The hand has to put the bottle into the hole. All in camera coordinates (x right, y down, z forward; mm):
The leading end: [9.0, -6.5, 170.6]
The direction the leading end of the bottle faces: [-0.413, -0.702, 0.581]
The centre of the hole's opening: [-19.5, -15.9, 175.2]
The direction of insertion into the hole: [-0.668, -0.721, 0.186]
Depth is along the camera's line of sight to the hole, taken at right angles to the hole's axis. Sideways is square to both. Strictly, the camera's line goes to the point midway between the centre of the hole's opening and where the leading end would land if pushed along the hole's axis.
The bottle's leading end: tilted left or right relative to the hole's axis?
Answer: Right
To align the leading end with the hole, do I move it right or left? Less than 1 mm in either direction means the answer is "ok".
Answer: Left
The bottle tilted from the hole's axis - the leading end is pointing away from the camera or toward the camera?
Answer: Away
